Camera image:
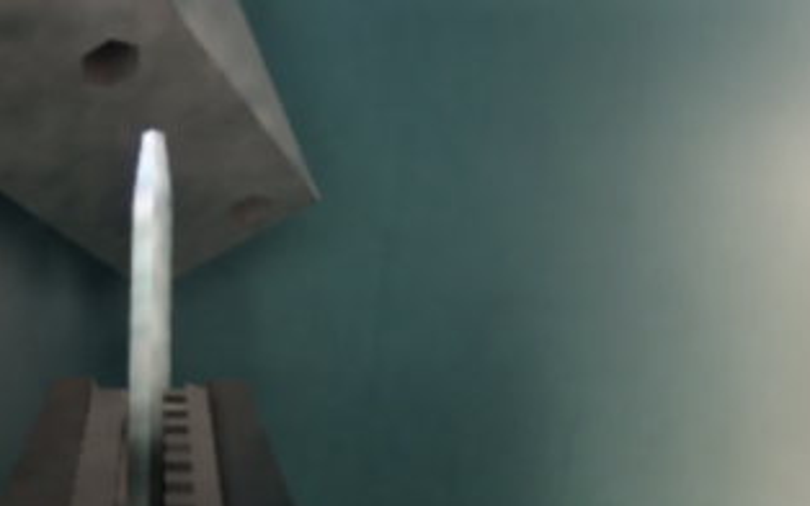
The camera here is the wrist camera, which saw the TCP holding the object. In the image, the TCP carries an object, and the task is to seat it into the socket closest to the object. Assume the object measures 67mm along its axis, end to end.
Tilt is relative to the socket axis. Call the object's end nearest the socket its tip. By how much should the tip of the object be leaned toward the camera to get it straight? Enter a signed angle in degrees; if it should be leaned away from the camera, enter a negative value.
6.0°

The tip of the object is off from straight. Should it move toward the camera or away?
toward

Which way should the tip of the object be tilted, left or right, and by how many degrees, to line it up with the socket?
Left, 17.9 degrees

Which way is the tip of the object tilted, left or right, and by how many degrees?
Right, 17.9 degrees

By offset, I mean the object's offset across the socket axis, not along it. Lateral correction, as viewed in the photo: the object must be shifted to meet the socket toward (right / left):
Left

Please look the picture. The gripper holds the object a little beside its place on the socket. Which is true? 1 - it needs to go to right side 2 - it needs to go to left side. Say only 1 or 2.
2
